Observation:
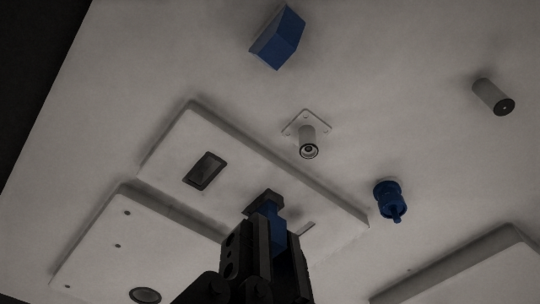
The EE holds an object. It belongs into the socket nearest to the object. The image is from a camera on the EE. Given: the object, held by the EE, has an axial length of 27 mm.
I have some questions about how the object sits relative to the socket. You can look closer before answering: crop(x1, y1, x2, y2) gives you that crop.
crop(230, 150, 330, 250)
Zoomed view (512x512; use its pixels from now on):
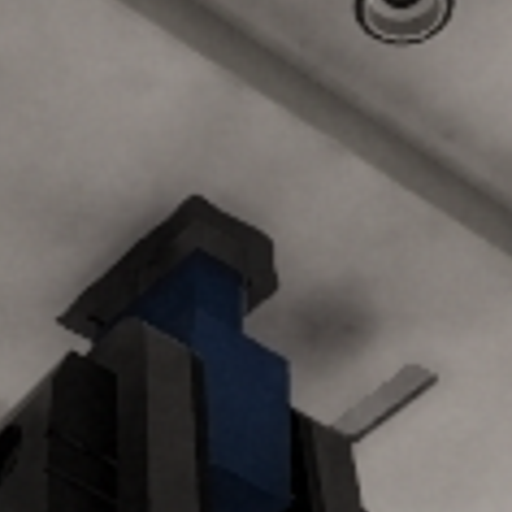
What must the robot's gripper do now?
It's lined up and straight, so guide it straight in.
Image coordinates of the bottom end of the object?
(174, 308)
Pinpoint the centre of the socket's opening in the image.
(177, 293)
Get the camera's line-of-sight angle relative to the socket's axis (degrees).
45°
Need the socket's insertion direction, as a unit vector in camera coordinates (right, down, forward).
[0.02, -0.59, 0.81]
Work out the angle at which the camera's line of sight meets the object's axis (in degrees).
48°
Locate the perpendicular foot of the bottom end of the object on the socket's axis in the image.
(176, 309)
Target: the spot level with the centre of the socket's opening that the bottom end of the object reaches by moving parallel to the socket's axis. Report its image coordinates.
(175, 291)
